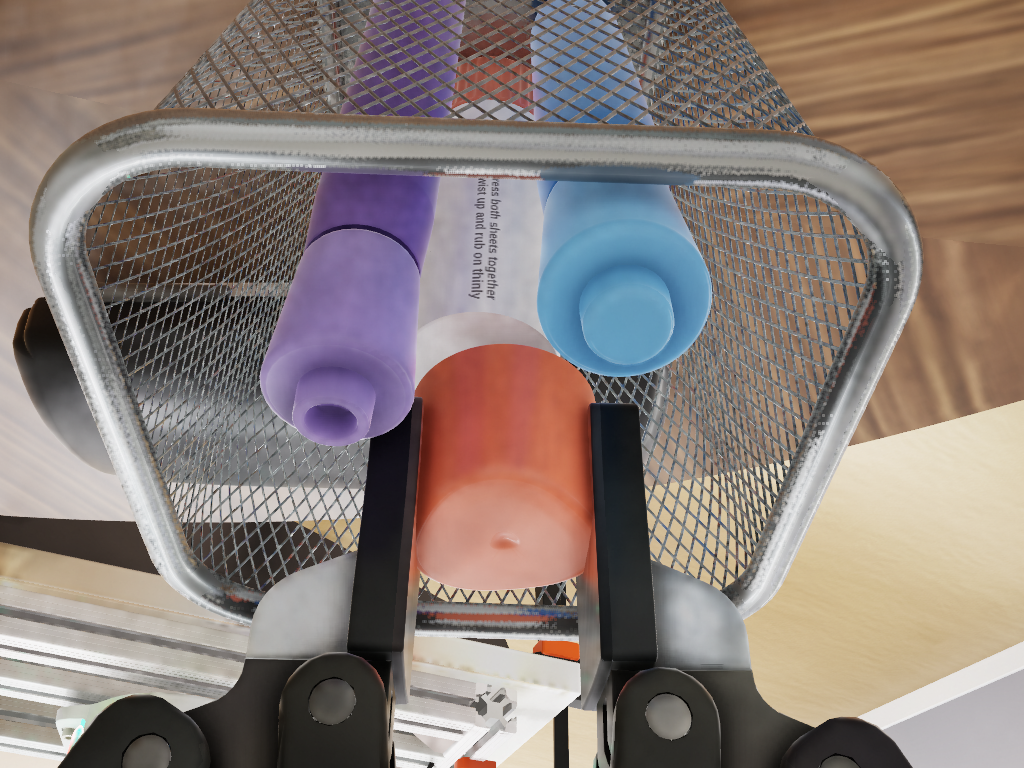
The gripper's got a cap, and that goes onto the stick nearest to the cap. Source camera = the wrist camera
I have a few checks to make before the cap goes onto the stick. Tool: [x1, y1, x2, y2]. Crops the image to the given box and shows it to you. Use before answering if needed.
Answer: [280, 270, 760, 750]
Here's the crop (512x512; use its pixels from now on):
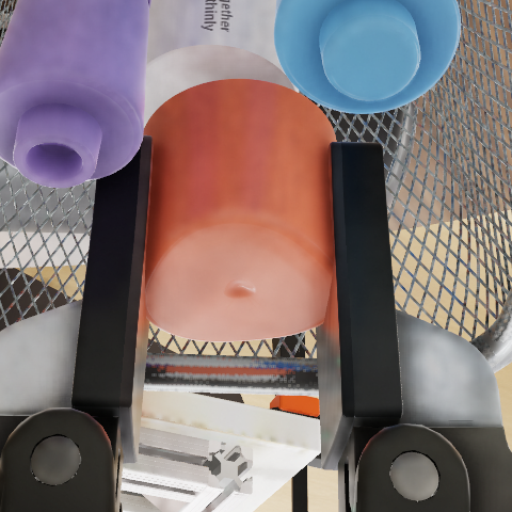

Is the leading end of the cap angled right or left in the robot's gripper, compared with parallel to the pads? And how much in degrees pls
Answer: Left, 1 degree

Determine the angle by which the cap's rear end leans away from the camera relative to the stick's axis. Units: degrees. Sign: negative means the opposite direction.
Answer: -2

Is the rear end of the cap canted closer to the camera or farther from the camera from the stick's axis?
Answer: Closer

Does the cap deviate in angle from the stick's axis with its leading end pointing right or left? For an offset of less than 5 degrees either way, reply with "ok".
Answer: ok

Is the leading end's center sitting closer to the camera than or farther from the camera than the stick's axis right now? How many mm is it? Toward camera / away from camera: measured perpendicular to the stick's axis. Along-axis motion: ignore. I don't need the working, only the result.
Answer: Closer, 2.8 mm
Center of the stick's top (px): (212, 109)
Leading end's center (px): (238, 150)
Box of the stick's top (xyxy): [125, 44, 299, 166]
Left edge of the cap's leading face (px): (139, 148)
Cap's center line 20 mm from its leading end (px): (239, 261)
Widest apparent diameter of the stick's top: 175 px
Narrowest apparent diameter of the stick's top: 121 px
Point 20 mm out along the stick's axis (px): (207, 212)
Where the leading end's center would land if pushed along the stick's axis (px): (239, 96)
